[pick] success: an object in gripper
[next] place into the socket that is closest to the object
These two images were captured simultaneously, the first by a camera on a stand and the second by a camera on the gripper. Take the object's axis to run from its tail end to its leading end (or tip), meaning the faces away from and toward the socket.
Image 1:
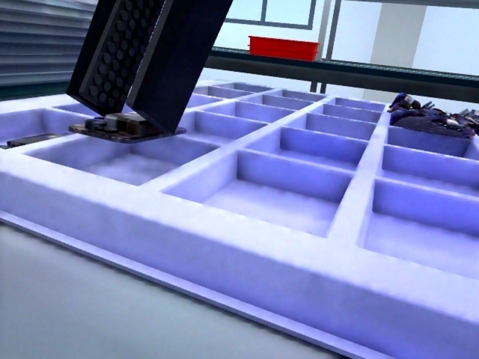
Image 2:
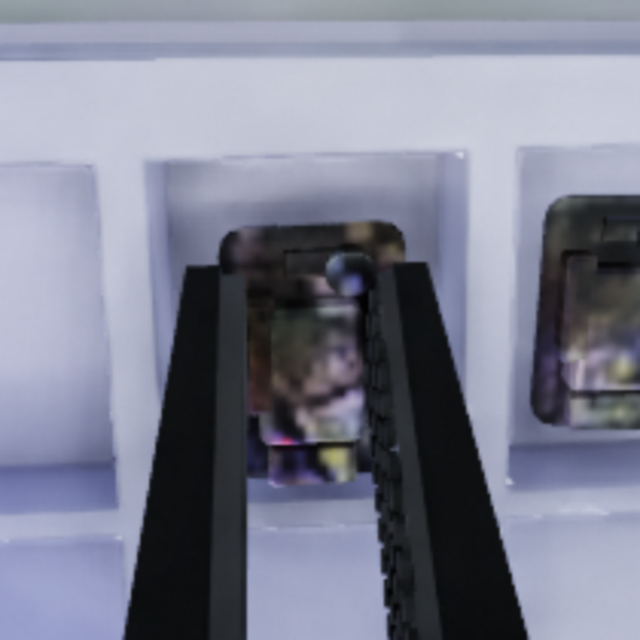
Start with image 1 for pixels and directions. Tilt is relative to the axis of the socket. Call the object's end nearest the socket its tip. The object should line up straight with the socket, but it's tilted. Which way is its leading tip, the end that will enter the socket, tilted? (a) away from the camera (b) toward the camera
b

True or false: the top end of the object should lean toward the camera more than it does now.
True

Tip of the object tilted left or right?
Left

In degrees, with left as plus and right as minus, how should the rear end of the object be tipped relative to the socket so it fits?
+2.8°

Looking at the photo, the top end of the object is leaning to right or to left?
right
